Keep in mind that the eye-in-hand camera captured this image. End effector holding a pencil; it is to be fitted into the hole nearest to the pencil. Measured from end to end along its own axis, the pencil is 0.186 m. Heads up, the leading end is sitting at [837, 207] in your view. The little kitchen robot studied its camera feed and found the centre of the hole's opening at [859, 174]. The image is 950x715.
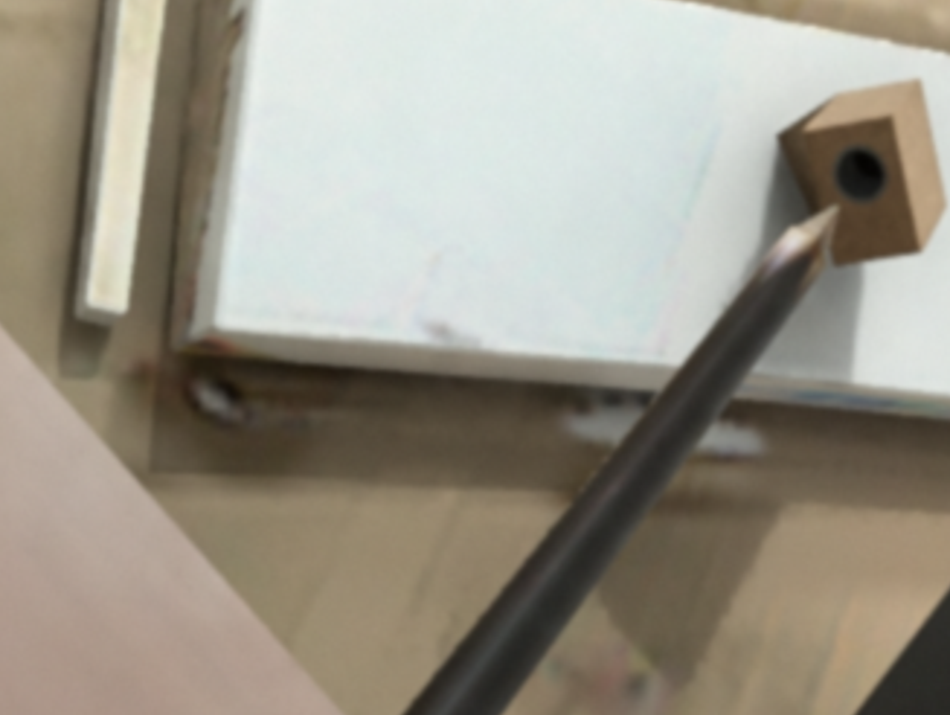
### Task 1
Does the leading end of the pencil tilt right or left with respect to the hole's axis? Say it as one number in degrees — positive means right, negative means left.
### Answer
8
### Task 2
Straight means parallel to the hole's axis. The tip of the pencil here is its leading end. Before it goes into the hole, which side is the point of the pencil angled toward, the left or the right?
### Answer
It's angled toward the right.
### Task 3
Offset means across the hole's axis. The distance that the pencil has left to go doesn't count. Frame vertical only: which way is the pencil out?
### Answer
Toward the bottom
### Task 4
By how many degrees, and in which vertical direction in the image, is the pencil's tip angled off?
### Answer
10° up
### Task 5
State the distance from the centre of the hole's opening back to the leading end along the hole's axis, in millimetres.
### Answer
9
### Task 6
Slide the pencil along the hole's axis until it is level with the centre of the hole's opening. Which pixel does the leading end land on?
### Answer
[848, 191]
